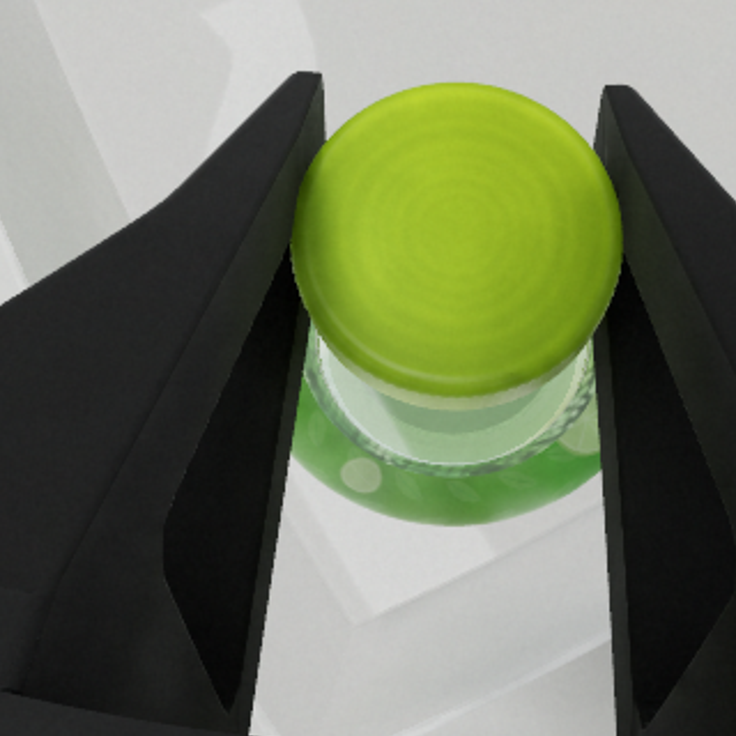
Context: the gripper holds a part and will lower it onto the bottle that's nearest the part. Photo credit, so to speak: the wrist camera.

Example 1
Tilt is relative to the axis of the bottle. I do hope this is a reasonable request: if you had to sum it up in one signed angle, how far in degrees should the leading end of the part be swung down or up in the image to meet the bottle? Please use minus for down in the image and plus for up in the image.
+13°
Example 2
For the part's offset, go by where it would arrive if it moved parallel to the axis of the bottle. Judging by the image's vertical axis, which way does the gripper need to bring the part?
Down
